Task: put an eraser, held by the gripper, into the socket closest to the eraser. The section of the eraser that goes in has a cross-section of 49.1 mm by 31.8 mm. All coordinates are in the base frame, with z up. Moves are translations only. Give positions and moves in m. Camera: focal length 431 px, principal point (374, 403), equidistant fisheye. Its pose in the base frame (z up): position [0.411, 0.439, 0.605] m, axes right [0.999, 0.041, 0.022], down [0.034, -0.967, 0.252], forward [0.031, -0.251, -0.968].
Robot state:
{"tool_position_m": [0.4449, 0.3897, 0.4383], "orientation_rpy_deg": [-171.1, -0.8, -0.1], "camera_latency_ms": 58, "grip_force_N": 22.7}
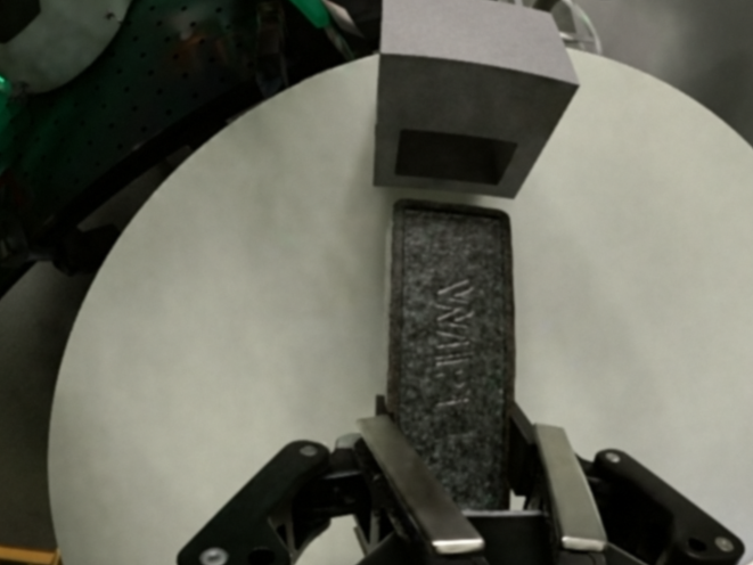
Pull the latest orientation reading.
[-171.1, -0.8, -0.1]
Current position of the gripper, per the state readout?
[0.4449, 0.3897, 0.4383]
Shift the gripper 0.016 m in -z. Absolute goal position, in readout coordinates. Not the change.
[0.4449, 0.3897, 0.4223]
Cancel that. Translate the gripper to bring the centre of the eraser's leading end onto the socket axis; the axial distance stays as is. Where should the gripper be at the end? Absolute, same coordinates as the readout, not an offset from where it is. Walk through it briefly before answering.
Now at [0.4449, 0.3897, 0.4383]
Move by [0.0034, 0.0035, 0.0085]
x: 0.4449 + 0.0034 = 0.4483
y: 0.3897 + 0.0035 = 0.3932
z: 0.4383 + 0.0085 = 0.4468
Final answer: [0.4483, 0.3932, 0.4468]
